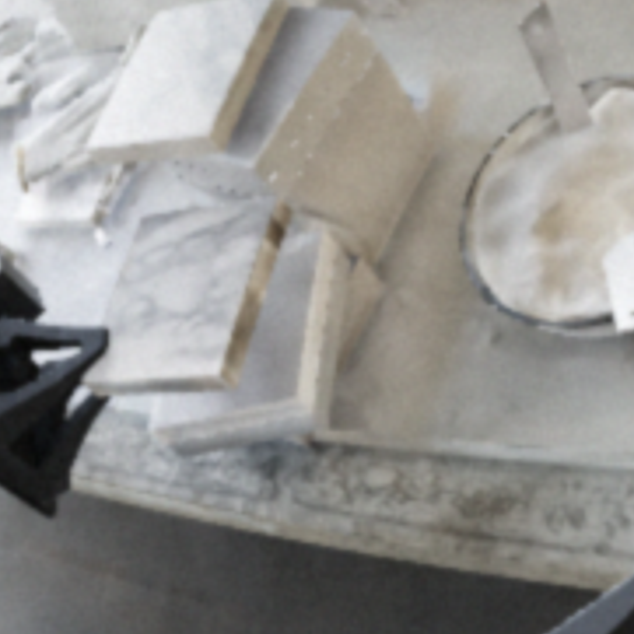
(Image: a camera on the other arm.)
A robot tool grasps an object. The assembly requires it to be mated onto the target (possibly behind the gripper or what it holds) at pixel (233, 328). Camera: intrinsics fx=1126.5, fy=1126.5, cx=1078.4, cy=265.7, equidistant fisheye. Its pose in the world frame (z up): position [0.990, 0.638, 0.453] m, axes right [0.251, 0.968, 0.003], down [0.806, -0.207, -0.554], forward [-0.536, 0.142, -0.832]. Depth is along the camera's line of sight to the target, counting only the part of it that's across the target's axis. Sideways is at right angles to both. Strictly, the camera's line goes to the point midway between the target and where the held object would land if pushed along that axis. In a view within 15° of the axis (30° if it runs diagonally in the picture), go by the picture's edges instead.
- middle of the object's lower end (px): (191, 304)
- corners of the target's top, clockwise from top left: (178, 269), (323, 228), (299, 396), (147, 431)
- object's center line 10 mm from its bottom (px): (180, 293)
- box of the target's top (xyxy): [147, 228, 323, 431]
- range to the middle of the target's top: 61.7 cm
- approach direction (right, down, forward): [0.00, 0.55, 0.83]
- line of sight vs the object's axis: 53.6 degrees
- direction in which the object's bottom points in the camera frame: [0.01, 0.56, 0.83]
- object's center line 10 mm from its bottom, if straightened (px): (180, 293)
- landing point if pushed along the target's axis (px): (220, 332)

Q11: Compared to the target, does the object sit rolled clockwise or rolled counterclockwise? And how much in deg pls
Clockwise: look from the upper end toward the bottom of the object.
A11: clockwise, 9.5 degrees

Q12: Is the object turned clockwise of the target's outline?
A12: Yes.

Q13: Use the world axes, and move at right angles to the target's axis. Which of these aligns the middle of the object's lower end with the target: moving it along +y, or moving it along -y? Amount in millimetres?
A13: Unclear from this view: somewhere between 5 mm +y and 15 mm +y. A closer look or another angle would help.

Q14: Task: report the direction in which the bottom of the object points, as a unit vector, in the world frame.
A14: [0.01, 0.01, -1.00]

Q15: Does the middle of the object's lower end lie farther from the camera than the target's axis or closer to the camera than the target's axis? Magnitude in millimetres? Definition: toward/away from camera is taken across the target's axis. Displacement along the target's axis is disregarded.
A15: Can't tell exactly from this view: somewhere between 1 mm closer and 11 mm farther. I'd look again from closer, or from another side.

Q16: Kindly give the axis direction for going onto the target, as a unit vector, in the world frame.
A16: [0.00, 0.00, -1.00]

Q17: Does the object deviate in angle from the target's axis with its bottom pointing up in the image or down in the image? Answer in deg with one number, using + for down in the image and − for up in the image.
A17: 0.0

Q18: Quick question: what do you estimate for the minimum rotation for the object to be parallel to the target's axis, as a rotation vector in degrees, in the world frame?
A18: [-1, 1, 0]

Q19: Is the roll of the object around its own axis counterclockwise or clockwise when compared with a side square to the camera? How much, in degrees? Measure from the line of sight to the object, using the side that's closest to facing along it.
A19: counterclockwise, 32.4 degrees

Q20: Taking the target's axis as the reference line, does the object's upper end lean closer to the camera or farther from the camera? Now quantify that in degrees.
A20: farther, 0.9 degrees
